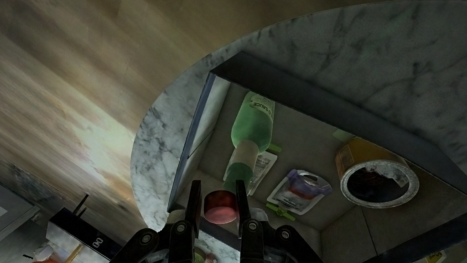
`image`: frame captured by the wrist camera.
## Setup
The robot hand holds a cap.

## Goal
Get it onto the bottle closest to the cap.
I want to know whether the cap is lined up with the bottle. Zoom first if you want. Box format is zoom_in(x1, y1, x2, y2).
zoom_in(180, 150, 280, 250)
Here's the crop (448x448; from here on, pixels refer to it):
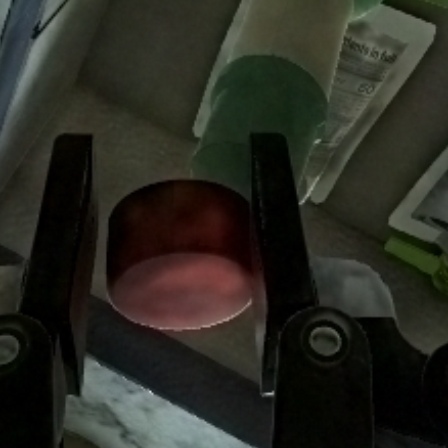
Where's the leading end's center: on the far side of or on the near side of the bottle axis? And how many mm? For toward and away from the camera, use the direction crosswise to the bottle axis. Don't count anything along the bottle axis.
far side, 2 mm
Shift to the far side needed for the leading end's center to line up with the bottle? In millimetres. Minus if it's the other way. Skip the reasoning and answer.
-2
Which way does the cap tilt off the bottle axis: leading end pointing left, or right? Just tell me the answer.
left
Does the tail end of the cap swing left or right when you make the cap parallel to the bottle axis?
left
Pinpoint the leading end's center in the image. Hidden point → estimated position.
(182, 223)
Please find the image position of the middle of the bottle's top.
(242, 183)
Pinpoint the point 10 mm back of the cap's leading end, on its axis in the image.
(183, 274)
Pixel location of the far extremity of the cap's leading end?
(167, 264)
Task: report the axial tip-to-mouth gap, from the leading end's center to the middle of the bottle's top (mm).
12 mm
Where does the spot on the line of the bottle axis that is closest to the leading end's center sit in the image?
(224, 233)
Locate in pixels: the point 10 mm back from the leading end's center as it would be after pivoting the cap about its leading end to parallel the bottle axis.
(162, 269)
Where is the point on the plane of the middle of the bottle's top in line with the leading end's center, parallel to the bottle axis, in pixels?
(202, 174)
